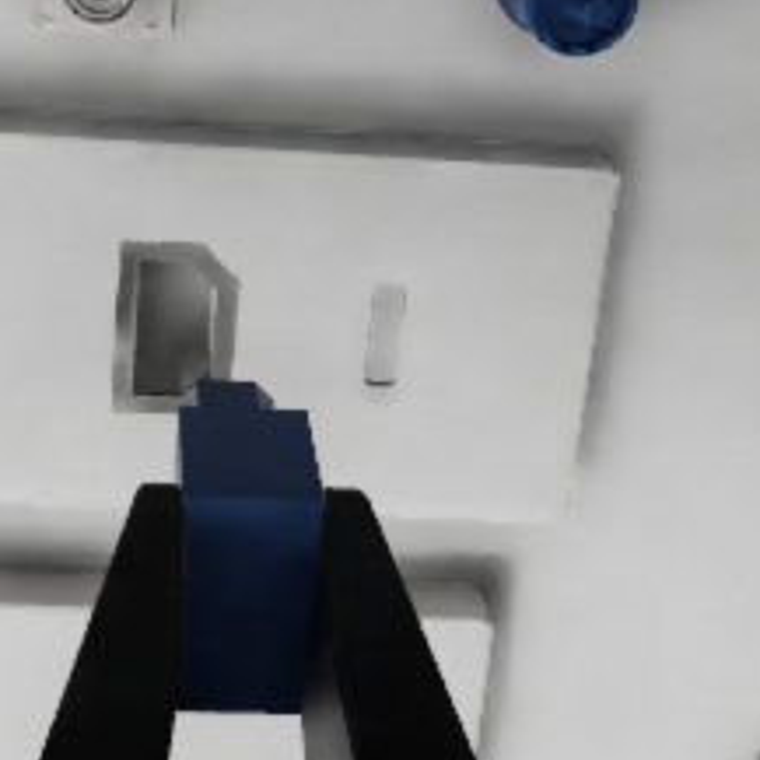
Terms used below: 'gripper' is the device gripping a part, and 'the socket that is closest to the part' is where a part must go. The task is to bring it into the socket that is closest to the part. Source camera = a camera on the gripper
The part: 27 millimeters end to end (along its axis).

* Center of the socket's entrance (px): (175, 330)
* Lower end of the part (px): (230, 455)
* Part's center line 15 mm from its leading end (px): (238, 534)
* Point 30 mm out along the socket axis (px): (177, 443)
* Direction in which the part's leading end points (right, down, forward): [-0.08, -0.28, 0.96]
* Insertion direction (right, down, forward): [-0.07, -0.28, 0.96]
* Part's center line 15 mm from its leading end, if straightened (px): (237, 534)
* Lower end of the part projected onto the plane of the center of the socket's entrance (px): (217, 306)
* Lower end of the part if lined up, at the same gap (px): (178, 483)
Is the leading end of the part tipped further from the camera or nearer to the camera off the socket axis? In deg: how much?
0 deg
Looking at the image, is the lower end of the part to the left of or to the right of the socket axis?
Right
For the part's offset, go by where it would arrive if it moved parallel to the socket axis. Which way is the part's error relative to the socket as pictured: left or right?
Right
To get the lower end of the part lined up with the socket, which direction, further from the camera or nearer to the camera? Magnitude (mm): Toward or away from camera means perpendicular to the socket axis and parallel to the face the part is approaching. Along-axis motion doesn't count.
3 mm further
